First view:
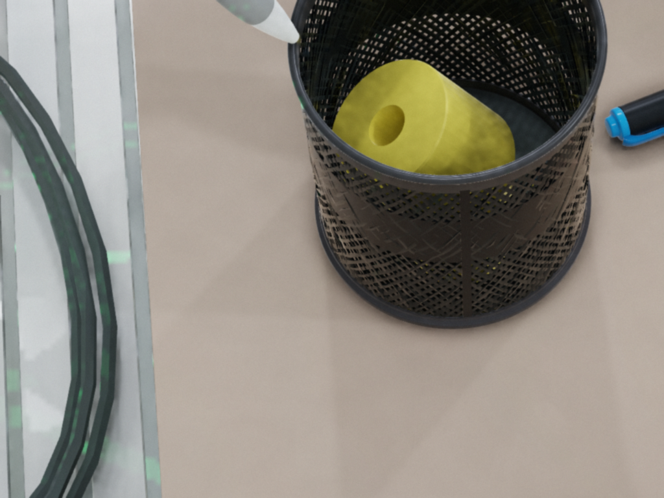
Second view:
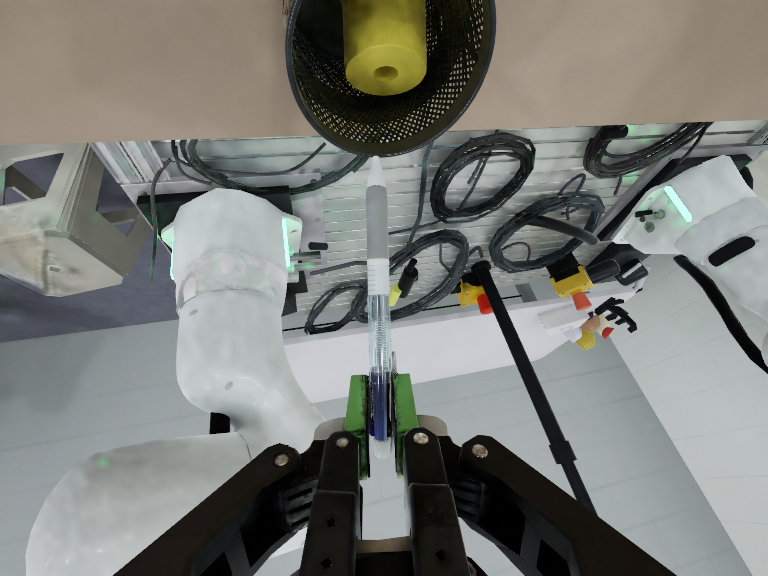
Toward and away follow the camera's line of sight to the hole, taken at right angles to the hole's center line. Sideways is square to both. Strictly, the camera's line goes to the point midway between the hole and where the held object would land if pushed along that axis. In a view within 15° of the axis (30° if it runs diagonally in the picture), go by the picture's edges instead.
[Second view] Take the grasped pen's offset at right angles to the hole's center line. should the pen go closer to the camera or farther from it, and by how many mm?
farther from the camera, 2.7 mm
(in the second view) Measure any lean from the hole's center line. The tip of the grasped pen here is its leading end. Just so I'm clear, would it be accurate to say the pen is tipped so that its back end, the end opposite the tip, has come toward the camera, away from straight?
Yes
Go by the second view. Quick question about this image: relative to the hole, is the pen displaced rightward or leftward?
It's displaced leftward.
